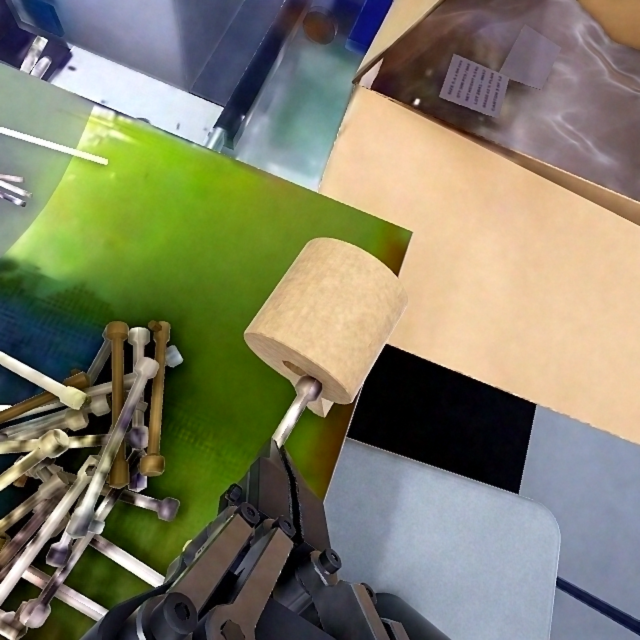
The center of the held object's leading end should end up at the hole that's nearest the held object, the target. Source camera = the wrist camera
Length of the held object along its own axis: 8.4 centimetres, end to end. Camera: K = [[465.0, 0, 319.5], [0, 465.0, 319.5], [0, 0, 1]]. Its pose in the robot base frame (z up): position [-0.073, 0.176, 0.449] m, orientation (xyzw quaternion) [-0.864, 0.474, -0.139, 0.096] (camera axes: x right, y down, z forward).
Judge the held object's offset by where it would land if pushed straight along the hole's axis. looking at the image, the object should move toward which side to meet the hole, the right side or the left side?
the left side
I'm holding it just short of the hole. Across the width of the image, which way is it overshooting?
To the right.
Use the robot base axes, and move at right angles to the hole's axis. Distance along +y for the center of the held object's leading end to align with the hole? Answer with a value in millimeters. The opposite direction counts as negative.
9
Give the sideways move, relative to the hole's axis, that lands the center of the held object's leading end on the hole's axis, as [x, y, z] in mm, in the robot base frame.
[0.0, 8.8, -4.1]
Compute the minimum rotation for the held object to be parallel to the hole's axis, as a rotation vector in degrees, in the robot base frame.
[0, -4, -1]
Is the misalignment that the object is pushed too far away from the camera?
No
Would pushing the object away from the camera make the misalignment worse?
No
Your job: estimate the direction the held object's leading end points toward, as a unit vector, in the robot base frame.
[1.00, 0.01, -0.07]
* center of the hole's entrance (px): (296, 369)
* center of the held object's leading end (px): (313, 380)
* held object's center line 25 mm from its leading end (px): (283, 431)
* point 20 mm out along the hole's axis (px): (271, 409)
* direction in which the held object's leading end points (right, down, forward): [0.49, -0.78, 0.40]
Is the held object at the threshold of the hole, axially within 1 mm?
yes
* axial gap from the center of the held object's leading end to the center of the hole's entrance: 1 mm
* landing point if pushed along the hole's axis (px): (314, 379)
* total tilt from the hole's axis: 4 deg
